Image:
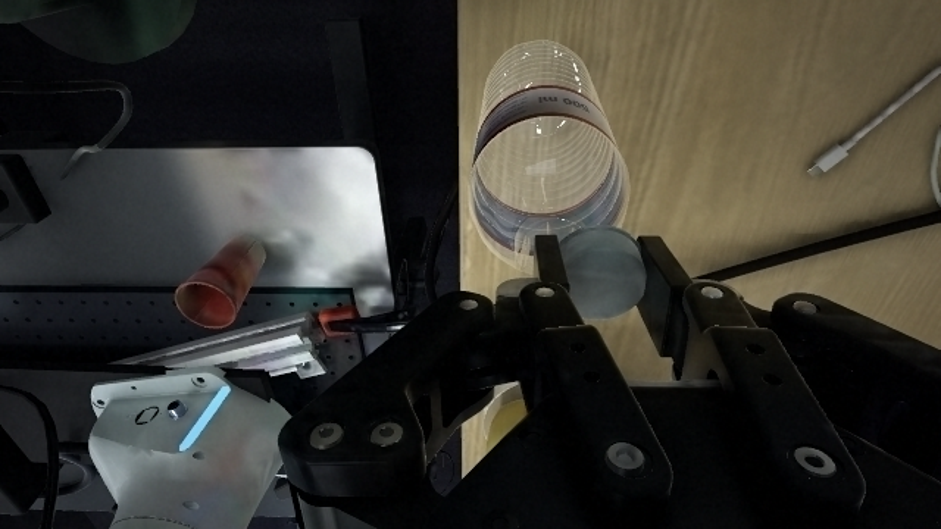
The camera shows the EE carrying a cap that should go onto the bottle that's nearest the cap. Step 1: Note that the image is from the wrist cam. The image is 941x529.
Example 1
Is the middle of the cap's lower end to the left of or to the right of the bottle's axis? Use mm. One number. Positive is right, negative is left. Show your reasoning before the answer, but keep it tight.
Leading end at [595, 264], bottle at [553, 264]
Gap along the axis ≈ 2.5 mm
Pushed straight on, it lands at [594, 260]
Its miss has a component of 41.1 px right
Scale that way ≈ 3.15 px/mm
Offset = 41.1 / 3.15 = 13.0 mm
So: 13.0
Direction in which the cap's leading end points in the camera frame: [0.05, -0.56, 0.83]
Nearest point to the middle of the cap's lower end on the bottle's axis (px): [554, 269]
